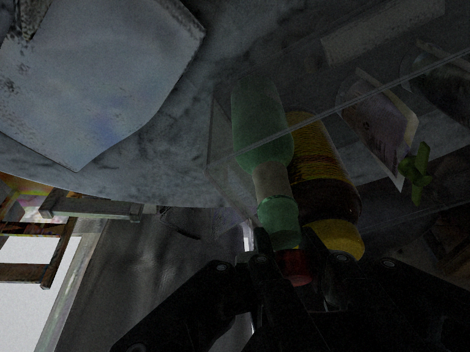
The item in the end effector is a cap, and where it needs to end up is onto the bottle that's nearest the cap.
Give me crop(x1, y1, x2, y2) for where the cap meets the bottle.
crop(250, 200, 350, 300)
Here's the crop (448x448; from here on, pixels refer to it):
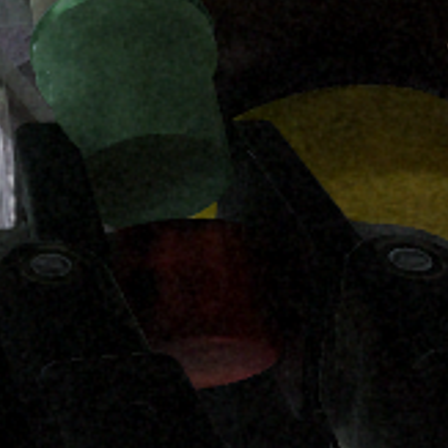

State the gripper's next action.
Swing the cap's back end 2 degrees right and 9 degrees to the near side, pivoting on its leading end. Then guide it straight on.

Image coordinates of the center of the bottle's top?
(150, 183)

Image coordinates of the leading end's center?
(166, 254)

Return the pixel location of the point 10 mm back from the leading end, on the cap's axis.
(180, 337)

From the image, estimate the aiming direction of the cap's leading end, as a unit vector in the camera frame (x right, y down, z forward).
[-0.04, -0.79, 0.61]

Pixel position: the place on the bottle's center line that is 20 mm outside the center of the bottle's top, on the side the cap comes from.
(180, 329)

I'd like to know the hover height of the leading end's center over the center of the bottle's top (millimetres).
10 mm

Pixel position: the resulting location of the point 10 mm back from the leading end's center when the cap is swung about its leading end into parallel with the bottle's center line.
(182, 331)

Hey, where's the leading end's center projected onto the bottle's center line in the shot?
(165, 255)

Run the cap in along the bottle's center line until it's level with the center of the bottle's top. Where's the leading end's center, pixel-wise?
(151, 182)

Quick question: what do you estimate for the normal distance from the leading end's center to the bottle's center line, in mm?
0 mm
